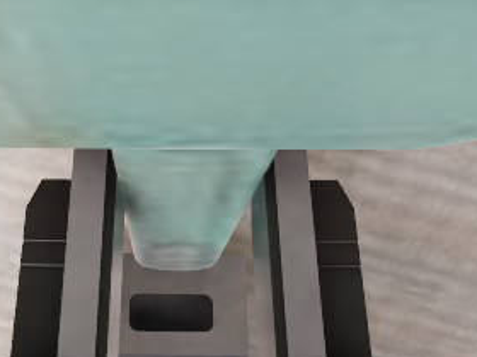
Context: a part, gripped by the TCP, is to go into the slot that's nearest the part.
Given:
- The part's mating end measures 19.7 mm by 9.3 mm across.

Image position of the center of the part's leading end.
[176, 251]

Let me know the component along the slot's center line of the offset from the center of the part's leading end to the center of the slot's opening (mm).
30.7

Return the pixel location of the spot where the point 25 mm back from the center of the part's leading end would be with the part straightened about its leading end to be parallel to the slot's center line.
[181, 189]

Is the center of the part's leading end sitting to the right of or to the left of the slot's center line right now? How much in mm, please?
0.0 mm

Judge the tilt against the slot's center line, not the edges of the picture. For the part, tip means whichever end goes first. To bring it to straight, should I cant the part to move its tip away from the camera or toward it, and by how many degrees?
Tip toward the camera, 16°

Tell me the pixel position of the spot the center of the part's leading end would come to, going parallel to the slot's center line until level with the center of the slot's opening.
[171, 312]

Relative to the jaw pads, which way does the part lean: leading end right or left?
left

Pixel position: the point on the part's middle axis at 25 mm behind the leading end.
[180, 221]

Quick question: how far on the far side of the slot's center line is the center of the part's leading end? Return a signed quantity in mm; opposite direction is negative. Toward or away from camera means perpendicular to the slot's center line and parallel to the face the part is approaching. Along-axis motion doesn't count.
0.1

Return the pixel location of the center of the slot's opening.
[171, 312]

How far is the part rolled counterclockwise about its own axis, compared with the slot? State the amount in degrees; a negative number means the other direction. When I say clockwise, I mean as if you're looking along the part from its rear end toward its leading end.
0
